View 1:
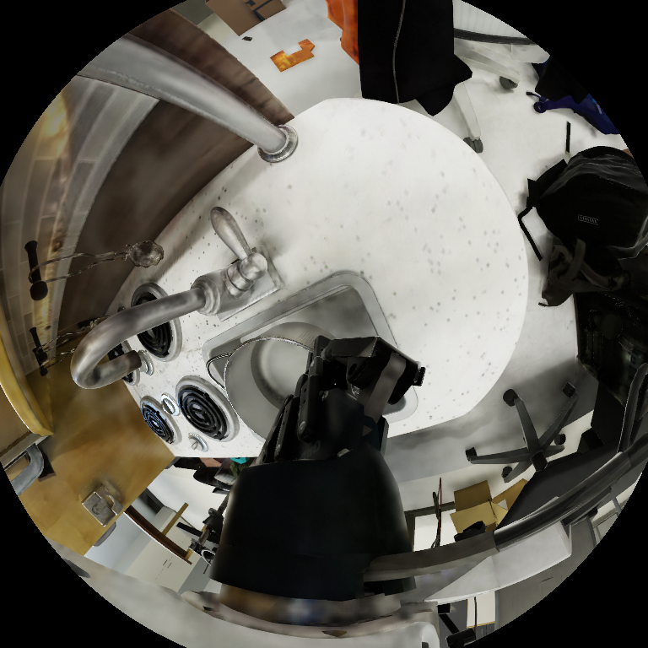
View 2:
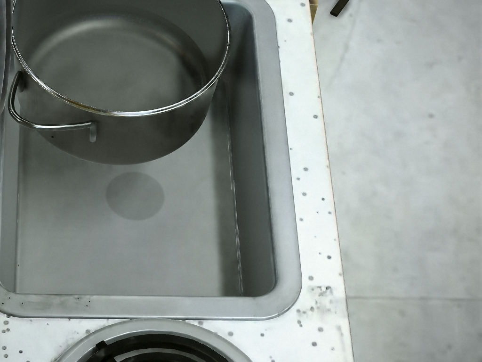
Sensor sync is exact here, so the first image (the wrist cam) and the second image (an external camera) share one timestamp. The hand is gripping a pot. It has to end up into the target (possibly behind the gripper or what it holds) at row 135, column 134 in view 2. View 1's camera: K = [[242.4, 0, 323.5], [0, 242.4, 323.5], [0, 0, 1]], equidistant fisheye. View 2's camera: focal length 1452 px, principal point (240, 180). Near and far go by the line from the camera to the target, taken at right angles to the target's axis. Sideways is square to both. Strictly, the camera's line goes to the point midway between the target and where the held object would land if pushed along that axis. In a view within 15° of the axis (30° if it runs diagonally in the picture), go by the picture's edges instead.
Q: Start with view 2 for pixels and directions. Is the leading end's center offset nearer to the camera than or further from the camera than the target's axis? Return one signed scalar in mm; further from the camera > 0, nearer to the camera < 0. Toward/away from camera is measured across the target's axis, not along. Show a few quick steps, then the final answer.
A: View 2: leading end at (113, 94), target at (134, 135)
View 1: leading end at (304, 369), target at (295, 381)
Let g be the gap along the axis, d the offset away from view 2's camera, and s the offset to the right in view 2
s ≈ -16.3 mm
In view 2 it looks 23.0 mm out along the axis: 0.61 g + 0.8 d + 0.01 s = 23.0
In view 1 it looks -15.9 mm out along the axis: 0.63 g - 0.61 d + 0.48 s = -15.9
Solving: g = 8.8 mm, d = 22.3 mm
Answer: +22.3
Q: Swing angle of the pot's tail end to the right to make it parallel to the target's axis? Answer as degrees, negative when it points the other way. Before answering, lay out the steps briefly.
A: Leading end at (113, 94)
50 mm back along its center line: (119, 40)
If it were straight, that would be at (119, 40)
The difference has a component of 0.4 px to the right
At about 1.72 px/mm, that's 0.4 / 1.72 = 0.2 mm
Its tail end leans asin(0.2 / 50) = 0° that way
Answer: 0
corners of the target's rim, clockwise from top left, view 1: (205, 351), (352, 280), (408, 408), (262, 438)
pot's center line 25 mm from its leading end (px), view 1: (296, 381)
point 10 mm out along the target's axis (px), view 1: (292, 385)
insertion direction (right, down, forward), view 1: [0.25, -0.32, 0.91]
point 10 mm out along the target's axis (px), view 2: (136, 125)
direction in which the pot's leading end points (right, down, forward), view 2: [-0.15, 0.58, 0.80]
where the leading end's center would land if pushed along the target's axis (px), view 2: (112, 103)
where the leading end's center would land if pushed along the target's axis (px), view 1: (306, 366)
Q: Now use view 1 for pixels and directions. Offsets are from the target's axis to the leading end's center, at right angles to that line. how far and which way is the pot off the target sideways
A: 1.2 mm right
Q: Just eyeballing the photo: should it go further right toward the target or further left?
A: It should go further left.
